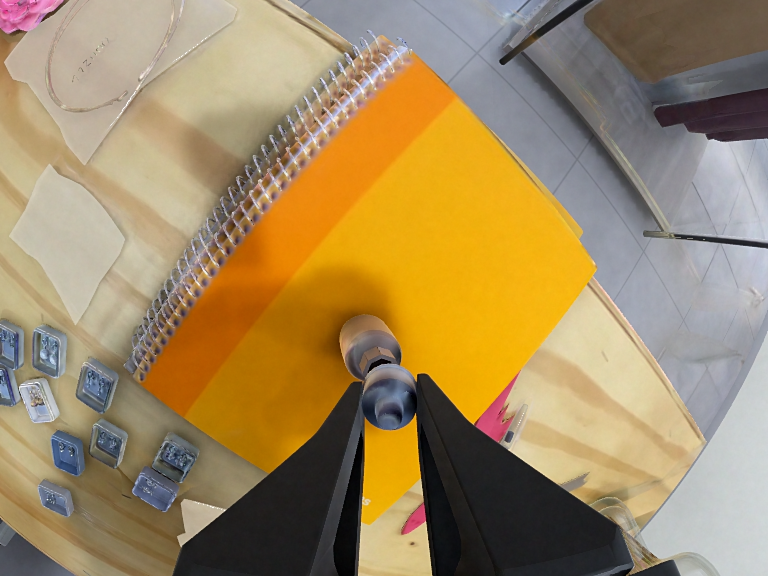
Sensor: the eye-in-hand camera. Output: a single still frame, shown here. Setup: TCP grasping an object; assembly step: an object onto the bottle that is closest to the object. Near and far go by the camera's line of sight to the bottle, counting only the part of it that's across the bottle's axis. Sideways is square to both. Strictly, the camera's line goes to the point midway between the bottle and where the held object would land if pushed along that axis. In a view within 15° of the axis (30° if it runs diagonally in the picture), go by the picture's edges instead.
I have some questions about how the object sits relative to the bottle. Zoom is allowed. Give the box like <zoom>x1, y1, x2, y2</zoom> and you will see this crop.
<zoom>340, 320, 470, 450</zoom>
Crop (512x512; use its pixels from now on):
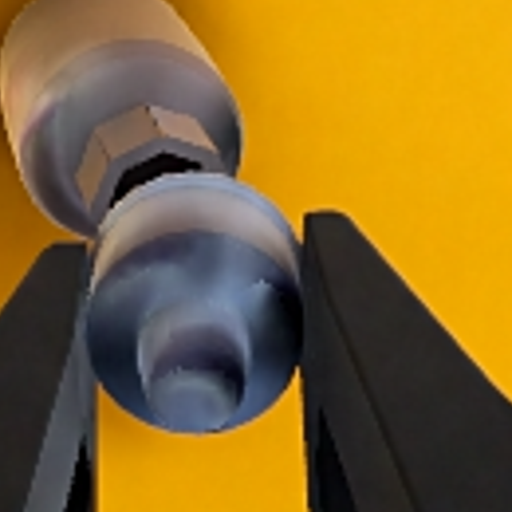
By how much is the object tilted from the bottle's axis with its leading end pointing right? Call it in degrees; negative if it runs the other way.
9
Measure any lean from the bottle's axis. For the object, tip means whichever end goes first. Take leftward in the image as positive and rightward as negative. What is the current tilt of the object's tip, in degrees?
-9°
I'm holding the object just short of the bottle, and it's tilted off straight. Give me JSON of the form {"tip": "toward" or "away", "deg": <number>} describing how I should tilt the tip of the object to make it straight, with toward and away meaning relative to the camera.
{"tip": "toward", "deg": 9}
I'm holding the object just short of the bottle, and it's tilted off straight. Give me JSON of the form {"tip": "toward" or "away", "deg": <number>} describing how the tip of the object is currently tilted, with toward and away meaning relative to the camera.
{"tip": "away", "deg": 9}
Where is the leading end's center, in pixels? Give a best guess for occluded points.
x=198, y=274
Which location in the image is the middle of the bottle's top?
x=164, y=205
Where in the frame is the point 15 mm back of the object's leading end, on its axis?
x=197, y=353
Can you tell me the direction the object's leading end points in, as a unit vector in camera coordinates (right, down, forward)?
[0.02, -0.10, 0.99]
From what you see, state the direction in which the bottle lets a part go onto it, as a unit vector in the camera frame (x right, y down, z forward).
[-0.19, -0.17, 0.97]
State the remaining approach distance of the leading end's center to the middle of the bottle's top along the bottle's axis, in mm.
13 mm
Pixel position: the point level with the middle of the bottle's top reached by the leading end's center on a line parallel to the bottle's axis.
x=167, y=212
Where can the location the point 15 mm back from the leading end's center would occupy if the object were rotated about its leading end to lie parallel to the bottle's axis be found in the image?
x=243, y=366
